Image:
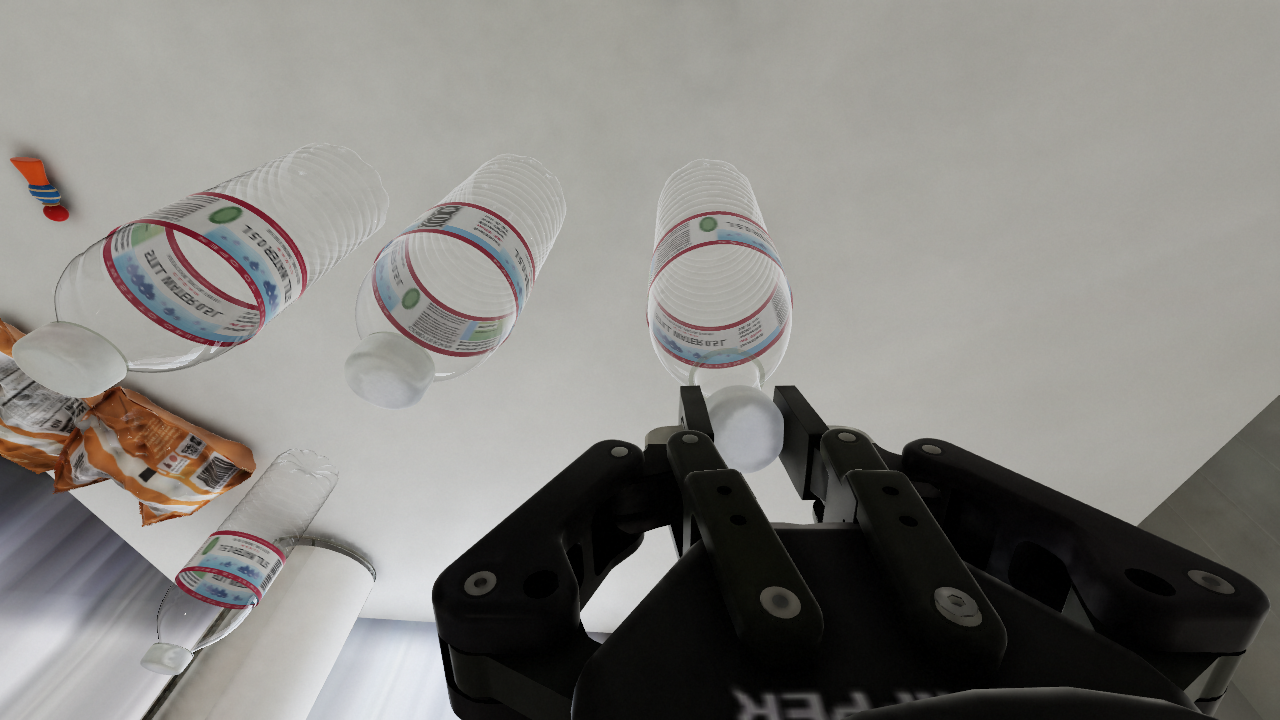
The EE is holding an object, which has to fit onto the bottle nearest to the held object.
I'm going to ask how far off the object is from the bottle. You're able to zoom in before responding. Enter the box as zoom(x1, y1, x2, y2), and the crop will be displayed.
zoom(640, 330, 810, 500)
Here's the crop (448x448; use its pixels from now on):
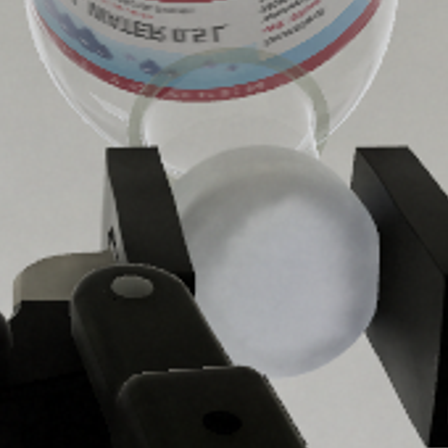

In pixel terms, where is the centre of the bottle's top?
(234, 179)

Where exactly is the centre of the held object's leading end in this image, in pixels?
(256, 249)

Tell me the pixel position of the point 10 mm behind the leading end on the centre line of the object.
(271, 273)

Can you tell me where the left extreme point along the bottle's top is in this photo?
(149, 190)

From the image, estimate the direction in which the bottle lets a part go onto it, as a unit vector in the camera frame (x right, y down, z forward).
[0.05, -0.61, 0.79]

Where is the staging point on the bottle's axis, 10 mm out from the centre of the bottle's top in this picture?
(242, 232)

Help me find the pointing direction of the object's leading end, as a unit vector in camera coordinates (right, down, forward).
[0.01, -0.17, 0.99]

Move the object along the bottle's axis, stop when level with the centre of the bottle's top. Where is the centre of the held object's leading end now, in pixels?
(251, 209)

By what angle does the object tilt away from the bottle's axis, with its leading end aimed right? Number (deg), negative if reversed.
-8

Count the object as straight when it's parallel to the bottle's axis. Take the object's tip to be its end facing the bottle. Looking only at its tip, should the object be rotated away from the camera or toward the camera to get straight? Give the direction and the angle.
Toward the camera, 27°

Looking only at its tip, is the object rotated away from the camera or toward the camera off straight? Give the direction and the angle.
Away from the camera, 27°

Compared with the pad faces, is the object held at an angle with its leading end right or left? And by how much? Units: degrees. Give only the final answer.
right, 1°

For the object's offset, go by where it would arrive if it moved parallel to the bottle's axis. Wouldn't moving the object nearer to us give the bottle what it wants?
Yes

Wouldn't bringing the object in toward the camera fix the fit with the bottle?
Yes

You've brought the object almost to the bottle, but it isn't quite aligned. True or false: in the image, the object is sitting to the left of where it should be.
False

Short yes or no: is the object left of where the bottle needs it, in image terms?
No
